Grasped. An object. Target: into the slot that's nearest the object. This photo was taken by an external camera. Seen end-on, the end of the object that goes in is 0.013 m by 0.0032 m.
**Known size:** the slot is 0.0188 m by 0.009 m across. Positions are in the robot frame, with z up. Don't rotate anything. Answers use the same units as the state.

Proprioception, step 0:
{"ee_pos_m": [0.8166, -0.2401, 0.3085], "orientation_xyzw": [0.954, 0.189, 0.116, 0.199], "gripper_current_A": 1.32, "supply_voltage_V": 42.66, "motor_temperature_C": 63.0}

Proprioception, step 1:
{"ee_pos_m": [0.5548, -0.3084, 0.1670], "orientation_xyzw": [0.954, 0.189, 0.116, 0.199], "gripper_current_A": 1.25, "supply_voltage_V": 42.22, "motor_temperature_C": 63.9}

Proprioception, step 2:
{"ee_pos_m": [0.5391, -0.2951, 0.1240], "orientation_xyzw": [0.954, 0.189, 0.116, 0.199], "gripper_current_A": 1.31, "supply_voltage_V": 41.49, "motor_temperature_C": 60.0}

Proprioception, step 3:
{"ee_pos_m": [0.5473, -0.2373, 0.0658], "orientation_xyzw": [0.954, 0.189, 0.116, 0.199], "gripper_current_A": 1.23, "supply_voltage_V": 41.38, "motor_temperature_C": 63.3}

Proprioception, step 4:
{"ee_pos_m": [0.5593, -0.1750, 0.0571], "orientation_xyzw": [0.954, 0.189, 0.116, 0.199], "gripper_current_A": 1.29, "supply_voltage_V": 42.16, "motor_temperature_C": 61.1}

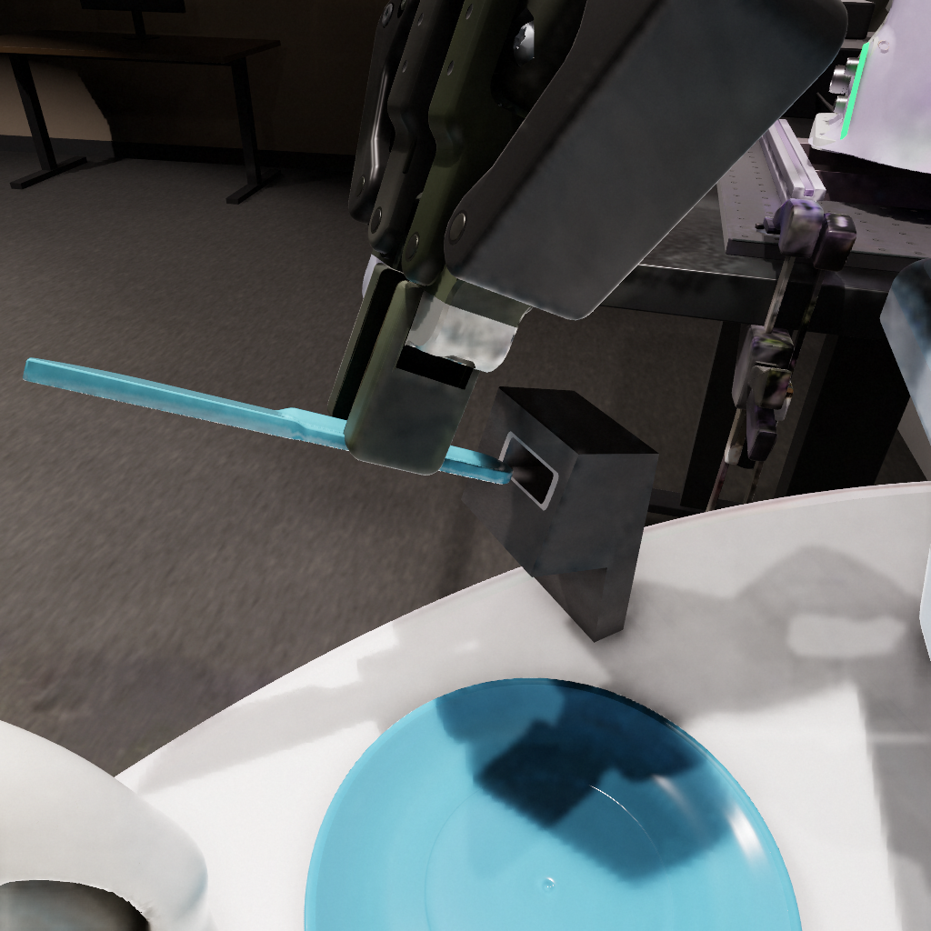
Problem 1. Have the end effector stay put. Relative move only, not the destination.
[0.0000, 0.0000, 0.0000]
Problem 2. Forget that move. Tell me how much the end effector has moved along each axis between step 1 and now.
[0.0045, 0.1334, -0.1099]
